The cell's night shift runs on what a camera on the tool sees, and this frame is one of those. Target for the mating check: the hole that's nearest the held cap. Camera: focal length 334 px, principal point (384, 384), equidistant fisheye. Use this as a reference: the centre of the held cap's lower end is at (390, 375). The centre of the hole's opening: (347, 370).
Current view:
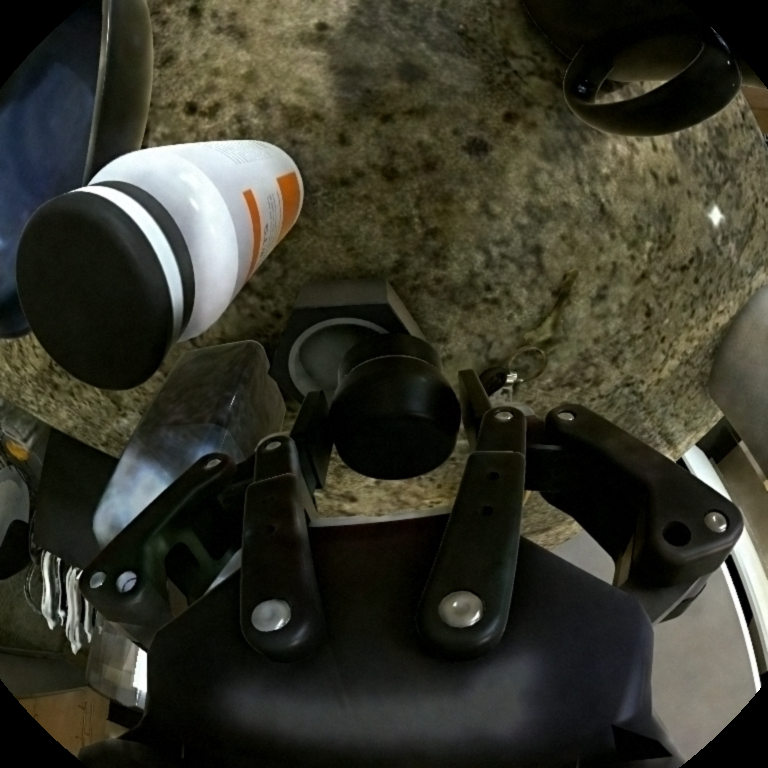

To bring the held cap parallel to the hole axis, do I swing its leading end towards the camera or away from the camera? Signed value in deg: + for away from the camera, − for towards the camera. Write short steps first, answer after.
If it were straight, the held cap would be seen about 39° from end-on
It's seen about 43° from end-on
Its rear end leans 43 - 39 = 4° away from the camera, so its leading end points towards the camera
Final answer: 4
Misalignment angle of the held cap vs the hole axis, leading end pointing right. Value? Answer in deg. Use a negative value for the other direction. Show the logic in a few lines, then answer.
Leading end at (390, 375)
30 mm back along its center line: (395, 427)
If it were straight, that would be at (394, 424)
The difference has a component of 1.4 px right
At about 2.56 px/mm, that's 1.4 / 2.56 = 0.5 mm
Its rear end leans asin(0.5 / 30) = 1° that way, so its leading end points left
Final answer: -1
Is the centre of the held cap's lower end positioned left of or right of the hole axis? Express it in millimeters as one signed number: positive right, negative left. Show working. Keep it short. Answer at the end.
Leading end at (390, 375), hole at (347, 370)
Gap along the axis ≈ 2.8 mm
Pushed straight in, it lands at (390, 371)
Its miss has a component of 43.1 px right
Scale that way ≈ 2.18 px/mm
Offset = 43.1 / 2.18 = 19.8 mm
Final answer: 19.8
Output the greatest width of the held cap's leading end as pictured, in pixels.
105
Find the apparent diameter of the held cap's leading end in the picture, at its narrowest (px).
77
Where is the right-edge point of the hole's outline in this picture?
(401, 370)
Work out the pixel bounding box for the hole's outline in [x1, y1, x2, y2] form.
[294, 323, 401, 408]
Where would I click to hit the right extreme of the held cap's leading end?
(442, 375)
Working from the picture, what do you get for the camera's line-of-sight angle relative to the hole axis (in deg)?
38
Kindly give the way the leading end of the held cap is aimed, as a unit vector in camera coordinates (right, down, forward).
[-0.05, -0.69, 0.72]
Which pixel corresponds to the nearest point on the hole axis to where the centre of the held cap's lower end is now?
(347, 374)
